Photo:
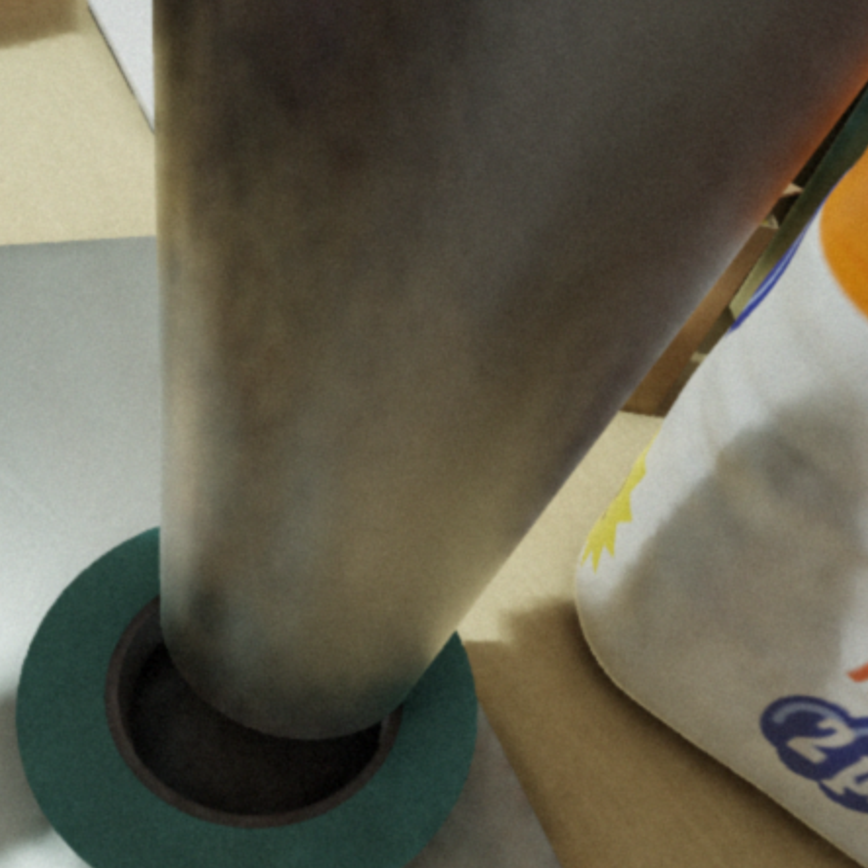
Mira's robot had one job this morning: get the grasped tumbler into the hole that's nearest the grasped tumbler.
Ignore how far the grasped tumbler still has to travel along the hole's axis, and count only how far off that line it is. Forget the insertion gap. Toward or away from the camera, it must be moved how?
Toward the camera
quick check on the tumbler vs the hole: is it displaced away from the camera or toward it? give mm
away from the camera, 15.4 mm
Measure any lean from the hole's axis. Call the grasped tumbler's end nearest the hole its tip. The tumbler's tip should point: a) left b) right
b
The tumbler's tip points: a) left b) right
a
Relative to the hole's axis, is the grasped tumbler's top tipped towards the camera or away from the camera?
away
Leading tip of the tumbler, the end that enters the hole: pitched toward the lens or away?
Toward the lens
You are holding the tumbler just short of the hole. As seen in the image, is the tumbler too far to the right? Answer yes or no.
Yes
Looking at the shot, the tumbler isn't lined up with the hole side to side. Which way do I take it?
Left
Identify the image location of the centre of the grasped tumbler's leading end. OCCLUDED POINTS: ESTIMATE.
(296,625)
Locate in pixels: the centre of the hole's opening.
(259,683)
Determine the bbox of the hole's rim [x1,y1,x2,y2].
[117, 573, 390, 814]
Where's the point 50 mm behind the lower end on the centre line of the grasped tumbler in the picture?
(343,485)
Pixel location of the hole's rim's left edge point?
(119,674)
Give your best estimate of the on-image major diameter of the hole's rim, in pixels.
274 px
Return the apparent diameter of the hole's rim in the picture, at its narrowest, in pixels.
240 px
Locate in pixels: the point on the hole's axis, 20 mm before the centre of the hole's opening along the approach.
(259,646)
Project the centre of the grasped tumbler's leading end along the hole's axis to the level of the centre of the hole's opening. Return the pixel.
(294,638)
